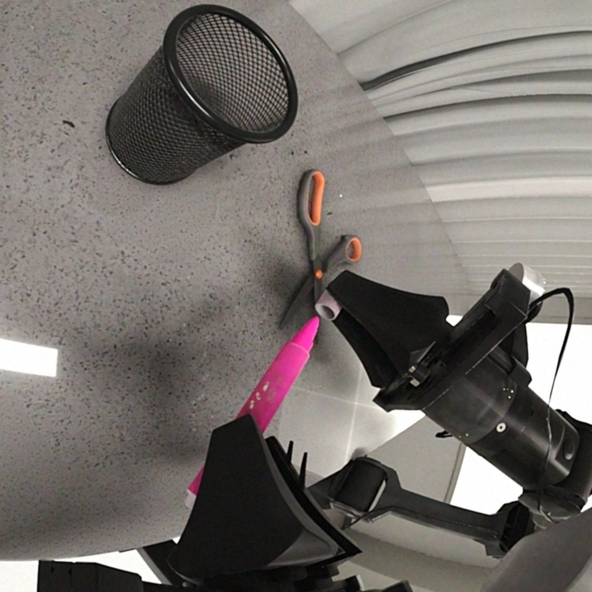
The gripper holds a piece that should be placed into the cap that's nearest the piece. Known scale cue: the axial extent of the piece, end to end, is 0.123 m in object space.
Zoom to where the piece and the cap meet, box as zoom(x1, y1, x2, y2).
zoom(260, 260, 360, 360)
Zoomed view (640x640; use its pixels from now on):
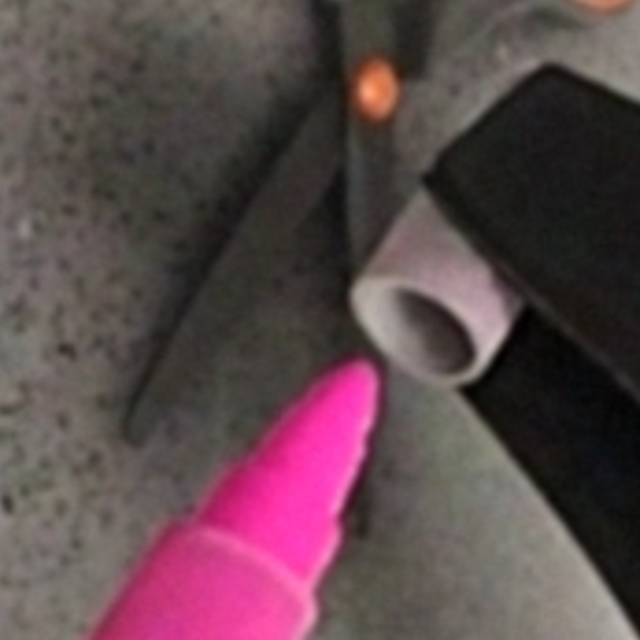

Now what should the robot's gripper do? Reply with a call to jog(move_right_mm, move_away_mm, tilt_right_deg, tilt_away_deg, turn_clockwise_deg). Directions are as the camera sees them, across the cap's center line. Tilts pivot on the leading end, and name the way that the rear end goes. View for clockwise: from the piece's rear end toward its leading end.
jog(2.5, 6.2, -2, 2, 0)

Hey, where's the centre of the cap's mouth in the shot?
x=420, y=331

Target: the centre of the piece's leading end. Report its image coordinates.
x=364, y=366

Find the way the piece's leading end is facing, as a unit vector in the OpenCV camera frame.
[0.47, -0.68, 0.57]

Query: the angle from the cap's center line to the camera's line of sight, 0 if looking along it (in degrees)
57°

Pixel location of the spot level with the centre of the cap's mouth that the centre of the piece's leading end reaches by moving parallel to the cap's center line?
x=417, y=287

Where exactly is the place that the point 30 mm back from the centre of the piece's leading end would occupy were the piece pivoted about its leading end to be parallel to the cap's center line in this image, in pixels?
x=193, y=618
